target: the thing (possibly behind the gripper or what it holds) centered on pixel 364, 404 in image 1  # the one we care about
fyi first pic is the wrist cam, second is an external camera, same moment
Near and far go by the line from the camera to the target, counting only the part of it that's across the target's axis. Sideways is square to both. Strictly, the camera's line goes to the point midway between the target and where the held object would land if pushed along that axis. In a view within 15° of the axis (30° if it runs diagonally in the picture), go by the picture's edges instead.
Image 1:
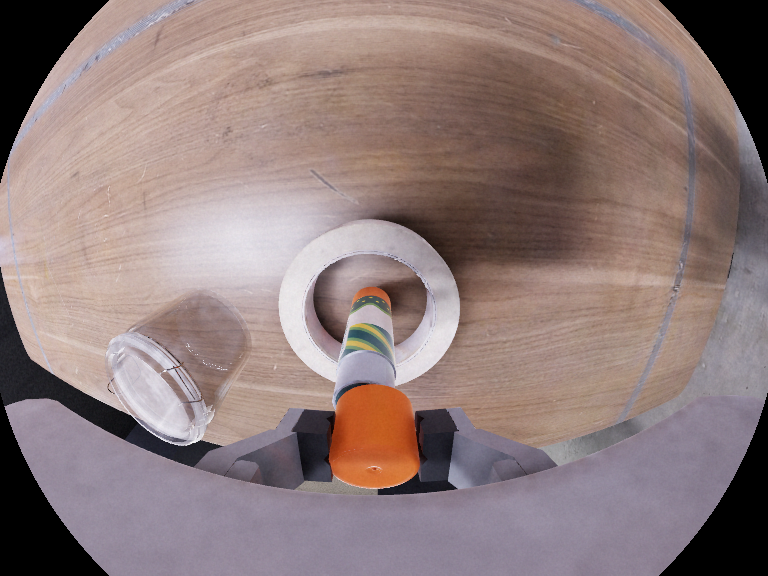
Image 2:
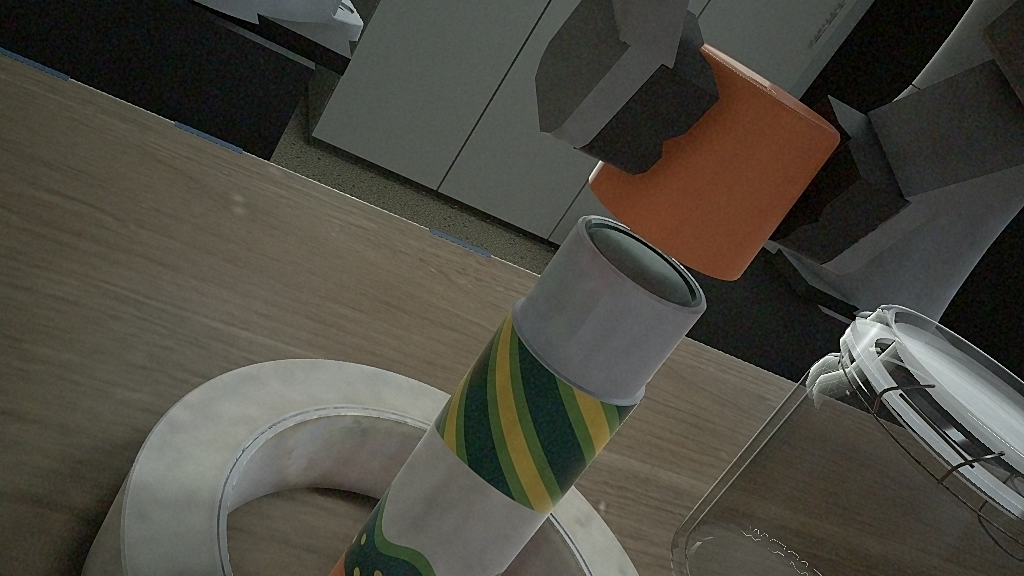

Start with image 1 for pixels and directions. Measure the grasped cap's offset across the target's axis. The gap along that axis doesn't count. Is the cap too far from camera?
No
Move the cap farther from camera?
Yes
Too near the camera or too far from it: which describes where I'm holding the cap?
Too near the camera.
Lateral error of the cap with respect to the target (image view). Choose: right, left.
Right
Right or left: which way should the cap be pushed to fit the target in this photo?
It should be pushed to the left.
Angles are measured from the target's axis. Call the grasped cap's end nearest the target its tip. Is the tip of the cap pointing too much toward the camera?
Yes
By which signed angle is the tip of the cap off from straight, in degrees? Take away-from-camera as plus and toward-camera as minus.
-2°
